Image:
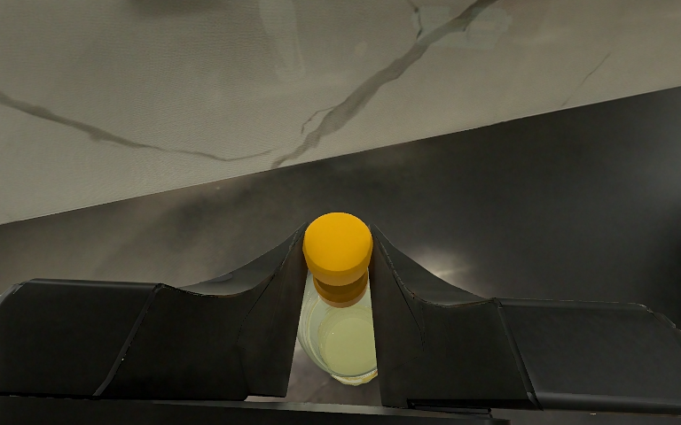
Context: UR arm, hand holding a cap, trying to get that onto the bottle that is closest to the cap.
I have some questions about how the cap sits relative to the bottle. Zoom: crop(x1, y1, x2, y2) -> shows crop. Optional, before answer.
crop(290, 200, 410, 320)
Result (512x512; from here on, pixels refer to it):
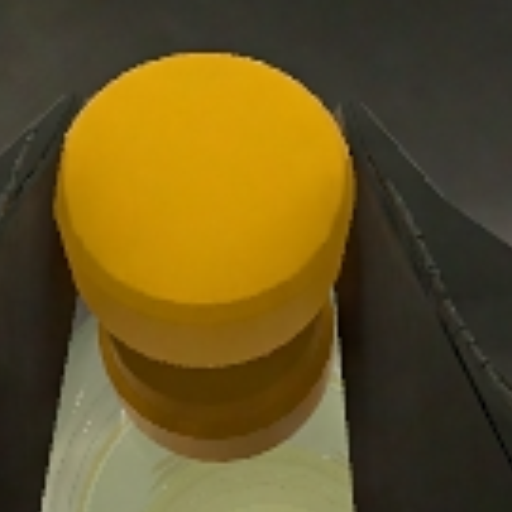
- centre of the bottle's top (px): [211, 297]
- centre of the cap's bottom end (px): [205, 232]
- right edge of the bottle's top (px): [319, 279]
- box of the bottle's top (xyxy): [106, 202, 319, 404]
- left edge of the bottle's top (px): [104, 316]
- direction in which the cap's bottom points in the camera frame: [0.01, 0.55, 0.84]
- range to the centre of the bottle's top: 14.3 cm
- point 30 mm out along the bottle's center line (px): [191, 178]
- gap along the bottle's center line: 11.4 mm
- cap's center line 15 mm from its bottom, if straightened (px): [195, 168]

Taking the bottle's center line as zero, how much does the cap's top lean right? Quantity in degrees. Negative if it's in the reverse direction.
3

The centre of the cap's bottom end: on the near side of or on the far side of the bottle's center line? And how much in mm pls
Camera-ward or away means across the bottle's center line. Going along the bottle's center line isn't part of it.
far side, 3.3 mm

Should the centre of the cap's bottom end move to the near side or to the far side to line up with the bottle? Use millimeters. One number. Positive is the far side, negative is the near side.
-3.3
